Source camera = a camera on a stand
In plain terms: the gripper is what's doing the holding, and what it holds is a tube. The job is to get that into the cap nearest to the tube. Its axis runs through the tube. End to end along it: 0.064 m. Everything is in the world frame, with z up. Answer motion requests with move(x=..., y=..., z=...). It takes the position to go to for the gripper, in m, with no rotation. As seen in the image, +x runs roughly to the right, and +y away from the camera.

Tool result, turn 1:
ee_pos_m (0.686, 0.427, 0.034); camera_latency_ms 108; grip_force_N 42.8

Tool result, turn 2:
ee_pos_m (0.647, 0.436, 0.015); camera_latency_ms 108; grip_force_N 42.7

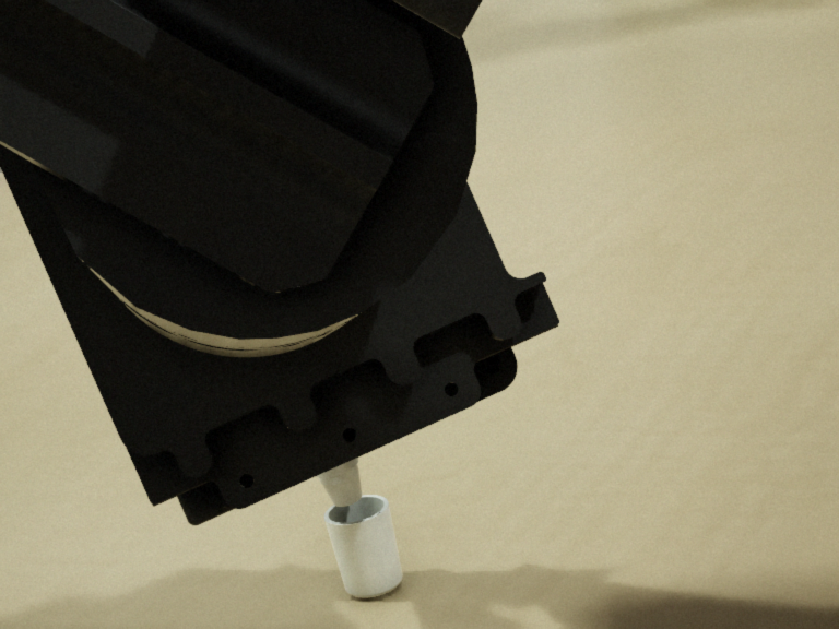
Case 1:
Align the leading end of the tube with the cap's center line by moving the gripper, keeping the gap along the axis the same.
move(x=0.648, y=0.437, z=0.015)
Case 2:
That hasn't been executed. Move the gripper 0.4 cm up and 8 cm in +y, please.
move(x=0.647, y=0.516, z=0.019)
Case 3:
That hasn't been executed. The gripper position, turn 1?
(0.686, 0.427, 0.034)
